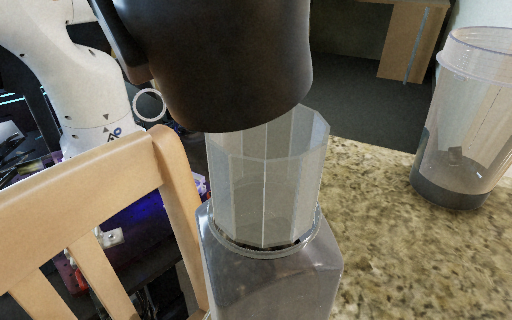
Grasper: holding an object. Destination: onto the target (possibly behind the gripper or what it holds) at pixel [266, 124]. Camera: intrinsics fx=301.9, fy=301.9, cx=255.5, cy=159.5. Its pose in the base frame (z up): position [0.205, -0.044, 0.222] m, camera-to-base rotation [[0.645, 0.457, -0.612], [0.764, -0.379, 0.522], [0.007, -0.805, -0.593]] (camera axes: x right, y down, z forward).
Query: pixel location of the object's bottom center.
(238, 85)
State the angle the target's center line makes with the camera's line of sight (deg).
60
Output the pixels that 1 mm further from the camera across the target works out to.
1.6
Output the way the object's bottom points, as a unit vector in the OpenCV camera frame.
[0.20, 0.70, 0.68]
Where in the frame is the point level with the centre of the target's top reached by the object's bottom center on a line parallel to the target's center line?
(239, 115)
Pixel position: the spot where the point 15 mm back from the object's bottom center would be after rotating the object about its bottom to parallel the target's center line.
(237, 36)
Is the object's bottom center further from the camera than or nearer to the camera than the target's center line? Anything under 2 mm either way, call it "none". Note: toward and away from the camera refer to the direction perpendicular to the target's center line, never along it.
further
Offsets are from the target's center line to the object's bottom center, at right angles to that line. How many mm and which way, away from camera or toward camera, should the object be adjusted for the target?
6 mm toward the camera.
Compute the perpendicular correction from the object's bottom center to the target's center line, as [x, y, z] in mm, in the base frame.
[10.6, 2.8, 0.0]
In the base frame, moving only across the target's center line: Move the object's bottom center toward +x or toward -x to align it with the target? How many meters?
0.011 m +x
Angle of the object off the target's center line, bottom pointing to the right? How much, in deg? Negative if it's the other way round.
12
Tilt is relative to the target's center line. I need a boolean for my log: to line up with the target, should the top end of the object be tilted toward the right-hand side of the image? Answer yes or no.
yes
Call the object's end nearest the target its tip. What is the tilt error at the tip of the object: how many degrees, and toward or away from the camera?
8° away from the camera
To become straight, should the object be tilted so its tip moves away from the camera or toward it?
It should be tilted so its tip moves toward the camera.
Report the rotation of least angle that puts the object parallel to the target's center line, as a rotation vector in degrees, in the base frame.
[-14, 2, 0]
